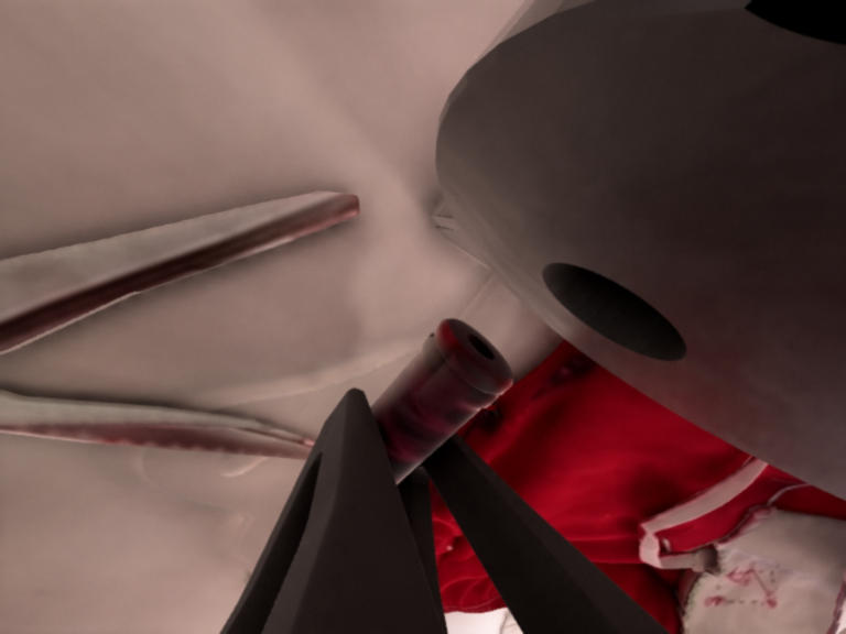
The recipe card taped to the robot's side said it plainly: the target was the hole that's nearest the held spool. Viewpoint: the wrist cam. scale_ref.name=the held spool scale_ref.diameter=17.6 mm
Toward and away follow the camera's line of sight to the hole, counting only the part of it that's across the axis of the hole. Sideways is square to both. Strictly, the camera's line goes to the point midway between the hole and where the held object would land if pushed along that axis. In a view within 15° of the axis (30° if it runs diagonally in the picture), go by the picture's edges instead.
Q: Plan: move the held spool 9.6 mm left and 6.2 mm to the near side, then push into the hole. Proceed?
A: Not yet. That move goes the wrong way. Swing the held spool's back end 14° to the near side, pivoting on its leading end. Move the held spool 9.6 mm right and 6.2 mm to the near side. Then slide it straight in.
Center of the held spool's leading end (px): (480, 346)
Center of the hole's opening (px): (600, 310)
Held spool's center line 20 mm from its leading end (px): (418, 409)
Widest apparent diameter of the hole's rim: 166 px
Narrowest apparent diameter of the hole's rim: 52 px
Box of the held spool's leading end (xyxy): [444, 315, 516, 383]
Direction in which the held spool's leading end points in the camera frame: [0.60, -0.73, -0.33]
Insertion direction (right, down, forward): [0.67, -0.73, -0.10]
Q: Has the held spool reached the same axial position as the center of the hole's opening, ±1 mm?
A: No
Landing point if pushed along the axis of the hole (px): (541, 283)
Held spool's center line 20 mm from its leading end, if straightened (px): (410, 418)
